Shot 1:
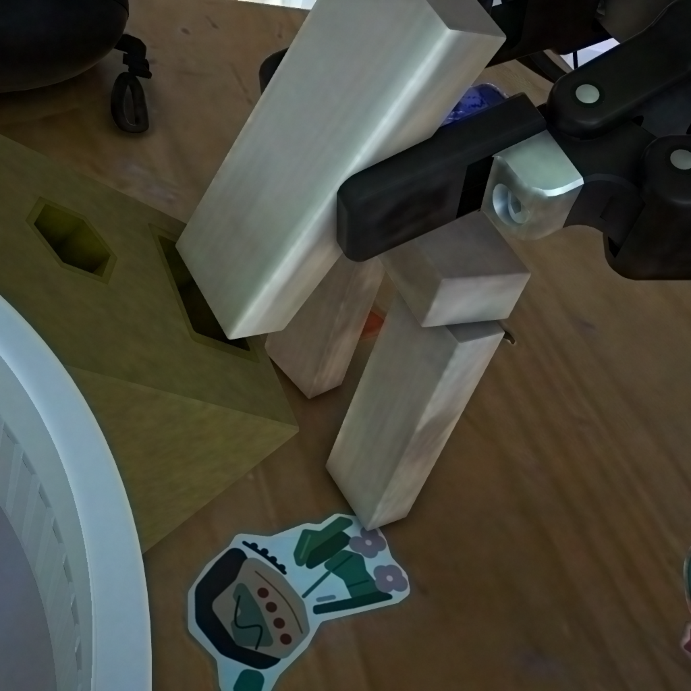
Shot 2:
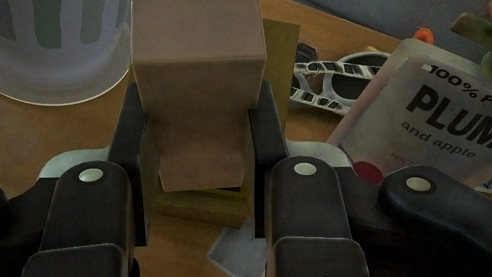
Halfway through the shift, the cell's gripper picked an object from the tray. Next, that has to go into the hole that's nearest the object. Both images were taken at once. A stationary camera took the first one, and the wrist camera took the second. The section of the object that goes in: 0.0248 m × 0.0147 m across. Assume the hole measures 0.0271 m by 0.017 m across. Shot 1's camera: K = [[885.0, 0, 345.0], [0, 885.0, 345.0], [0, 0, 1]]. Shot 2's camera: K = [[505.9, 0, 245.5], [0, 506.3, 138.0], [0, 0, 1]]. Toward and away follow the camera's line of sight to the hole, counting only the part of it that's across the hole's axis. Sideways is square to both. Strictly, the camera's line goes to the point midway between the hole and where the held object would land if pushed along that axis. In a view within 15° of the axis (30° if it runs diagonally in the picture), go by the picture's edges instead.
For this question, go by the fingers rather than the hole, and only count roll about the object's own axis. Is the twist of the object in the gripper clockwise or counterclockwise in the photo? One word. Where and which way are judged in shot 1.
counterclockwise
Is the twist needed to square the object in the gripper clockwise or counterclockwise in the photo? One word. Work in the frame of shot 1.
clockwise
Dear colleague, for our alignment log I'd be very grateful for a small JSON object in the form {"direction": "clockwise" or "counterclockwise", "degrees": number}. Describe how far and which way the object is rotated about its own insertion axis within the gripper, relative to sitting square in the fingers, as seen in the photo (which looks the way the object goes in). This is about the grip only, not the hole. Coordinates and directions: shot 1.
{"direction": "counterclockwise", "degrees": 2}
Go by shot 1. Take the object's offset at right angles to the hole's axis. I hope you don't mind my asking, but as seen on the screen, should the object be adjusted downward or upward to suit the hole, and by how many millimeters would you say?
Upward, 2.8 mm
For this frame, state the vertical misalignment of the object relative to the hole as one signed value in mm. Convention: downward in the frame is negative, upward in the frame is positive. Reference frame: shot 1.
-2.8 mm
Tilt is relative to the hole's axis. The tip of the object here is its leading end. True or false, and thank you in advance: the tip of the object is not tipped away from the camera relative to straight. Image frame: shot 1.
False
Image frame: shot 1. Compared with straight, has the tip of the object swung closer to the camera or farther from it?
farther
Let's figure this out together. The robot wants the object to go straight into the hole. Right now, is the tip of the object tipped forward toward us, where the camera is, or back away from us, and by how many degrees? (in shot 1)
Back away from us, 18 degrees.
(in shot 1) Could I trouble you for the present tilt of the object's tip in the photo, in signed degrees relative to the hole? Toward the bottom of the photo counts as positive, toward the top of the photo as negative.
+11°
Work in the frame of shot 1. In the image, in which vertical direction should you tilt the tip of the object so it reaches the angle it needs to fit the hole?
Up
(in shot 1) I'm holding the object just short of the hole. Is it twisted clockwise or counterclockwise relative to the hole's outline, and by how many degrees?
Counterclockwise, 12 degrees.
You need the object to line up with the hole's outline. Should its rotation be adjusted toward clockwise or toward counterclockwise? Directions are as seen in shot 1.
It should be adjusted toward clockwise.
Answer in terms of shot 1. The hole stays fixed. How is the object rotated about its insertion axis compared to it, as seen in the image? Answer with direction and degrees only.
counterclockwise 12 degrees
